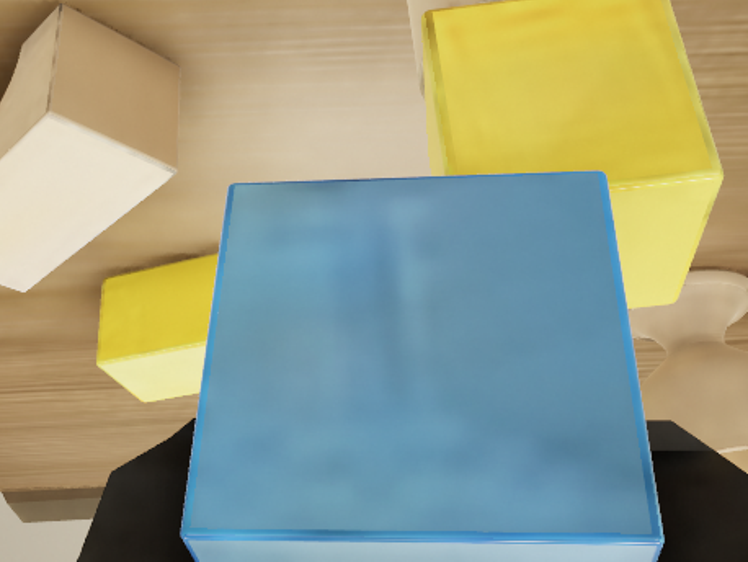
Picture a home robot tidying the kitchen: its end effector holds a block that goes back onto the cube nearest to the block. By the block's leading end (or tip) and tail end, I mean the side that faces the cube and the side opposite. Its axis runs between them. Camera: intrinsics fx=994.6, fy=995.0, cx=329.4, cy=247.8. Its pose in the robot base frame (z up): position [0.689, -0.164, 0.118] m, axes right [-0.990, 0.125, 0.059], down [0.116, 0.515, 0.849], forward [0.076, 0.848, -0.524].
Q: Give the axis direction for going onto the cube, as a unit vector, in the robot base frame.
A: [0.00, 0.00, -1.00]

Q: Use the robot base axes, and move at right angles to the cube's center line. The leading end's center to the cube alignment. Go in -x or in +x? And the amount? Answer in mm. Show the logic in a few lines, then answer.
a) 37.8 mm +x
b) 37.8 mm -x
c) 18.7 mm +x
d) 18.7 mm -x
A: Move right ≈ 17.8 mm, along [-0.99, -0.10, 0.00]
Move away from the camera ≈ 10.6 mm, along [-0.10, 0.99, 0.00]
x: 17.8 × -0.99 + 10.6 × -0.1 = -18.7 mm
Answer: d

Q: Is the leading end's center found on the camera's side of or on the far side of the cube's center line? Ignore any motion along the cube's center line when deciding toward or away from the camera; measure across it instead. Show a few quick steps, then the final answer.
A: Leading end at [427, 374], cube at [574, 261]
Gap along the axis ≈ 16.3 mm
Pushed straight on, it lands at [411, 241]
Its miss has a component of 46.9 px towards the camera
Scale that way ≈ 4.41 px/mm
Offset = 46.9 / 4.41 = 10.6 mm
Answer: camera's side

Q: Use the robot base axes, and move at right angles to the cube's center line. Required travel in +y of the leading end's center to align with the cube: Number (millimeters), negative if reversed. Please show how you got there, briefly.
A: Move right ≈ 17.8 mm, along [-0.99, -0.10, 0.00]
Move away from the camera ≈ 10.6 mm, along [-0.10, 0.99, 0.00]
y: 17.8 × -0.1 + 10.6 × 0.99 = 8.7 mm
Answer: 8.7

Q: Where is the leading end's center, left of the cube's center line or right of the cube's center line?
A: left

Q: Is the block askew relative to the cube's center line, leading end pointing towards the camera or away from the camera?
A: away

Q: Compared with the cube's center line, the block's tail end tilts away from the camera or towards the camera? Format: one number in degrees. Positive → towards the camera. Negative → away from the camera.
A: 8

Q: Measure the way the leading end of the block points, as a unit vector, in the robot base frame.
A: [-0.10, 0.13, -0.99]

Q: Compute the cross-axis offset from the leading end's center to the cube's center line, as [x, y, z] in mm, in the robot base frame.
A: [-18.8, 8.8, 0.0]

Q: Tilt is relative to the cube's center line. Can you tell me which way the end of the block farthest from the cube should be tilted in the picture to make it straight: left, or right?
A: Right

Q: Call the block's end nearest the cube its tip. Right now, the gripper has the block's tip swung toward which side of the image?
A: Right

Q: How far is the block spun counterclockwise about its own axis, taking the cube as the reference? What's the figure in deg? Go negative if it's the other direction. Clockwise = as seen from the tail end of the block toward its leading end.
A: -1

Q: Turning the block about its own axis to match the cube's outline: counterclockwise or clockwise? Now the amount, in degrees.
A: 1° counterclockwise
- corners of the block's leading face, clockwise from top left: [226, 180], [607, 167], [557, 500], [319, 499]
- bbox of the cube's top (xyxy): [445, 172, 730, 331]
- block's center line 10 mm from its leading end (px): [427, 464]
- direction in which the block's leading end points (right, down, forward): [0.06, -0.79, 0.62]
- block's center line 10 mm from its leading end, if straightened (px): [438, 468]
